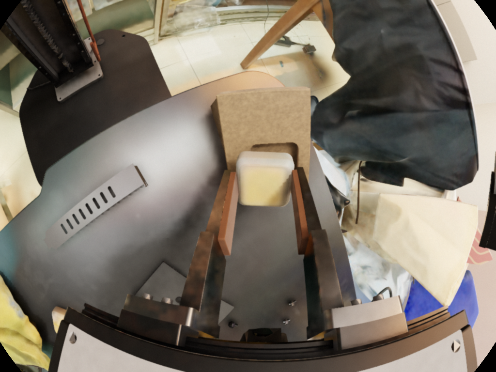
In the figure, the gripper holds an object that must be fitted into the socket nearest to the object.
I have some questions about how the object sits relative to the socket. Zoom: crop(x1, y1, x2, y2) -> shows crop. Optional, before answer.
crop(220, 80, 350, 210)
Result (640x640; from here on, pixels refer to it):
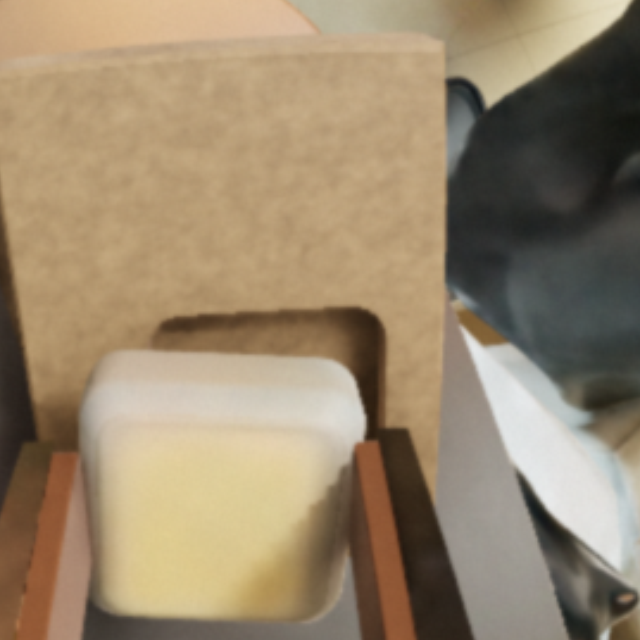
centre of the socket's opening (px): (270, 420)
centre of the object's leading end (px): (217, 470)
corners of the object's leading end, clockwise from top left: (86, 344), (360, 357), (331, 582), (90, 570)
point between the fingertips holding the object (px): (217, 492)
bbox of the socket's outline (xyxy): [143, 305, 386, 523]
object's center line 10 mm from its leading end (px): (217, 511)
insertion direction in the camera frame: [0.08, -0.54, 0.84]
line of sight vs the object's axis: 29°
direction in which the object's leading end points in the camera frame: [0.08, -0.54, 0.84]
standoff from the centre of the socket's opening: 22.5 mm
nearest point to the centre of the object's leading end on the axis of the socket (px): (277, 497)
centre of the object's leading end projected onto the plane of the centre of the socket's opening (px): (218, 396)
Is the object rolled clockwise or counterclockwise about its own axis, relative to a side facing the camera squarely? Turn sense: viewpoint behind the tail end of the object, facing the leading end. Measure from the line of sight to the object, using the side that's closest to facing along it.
clockwise
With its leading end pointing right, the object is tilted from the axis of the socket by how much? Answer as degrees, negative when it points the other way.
0
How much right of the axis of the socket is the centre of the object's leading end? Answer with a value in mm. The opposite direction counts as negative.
-7.7
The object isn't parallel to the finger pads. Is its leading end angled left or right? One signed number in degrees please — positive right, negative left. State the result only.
0
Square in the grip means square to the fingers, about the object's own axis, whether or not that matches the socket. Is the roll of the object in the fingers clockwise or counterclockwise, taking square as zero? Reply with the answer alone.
clockwise
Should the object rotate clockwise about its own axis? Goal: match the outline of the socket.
no
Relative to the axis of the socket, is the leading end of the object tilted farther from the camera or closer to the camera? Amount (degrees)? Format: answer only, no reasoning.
0°
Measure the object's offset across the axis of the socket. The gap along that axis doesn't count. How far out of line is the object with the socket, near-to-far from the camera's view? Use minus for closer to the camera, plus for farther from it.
-4.4 mm
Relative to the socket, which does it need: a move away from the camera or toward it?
away
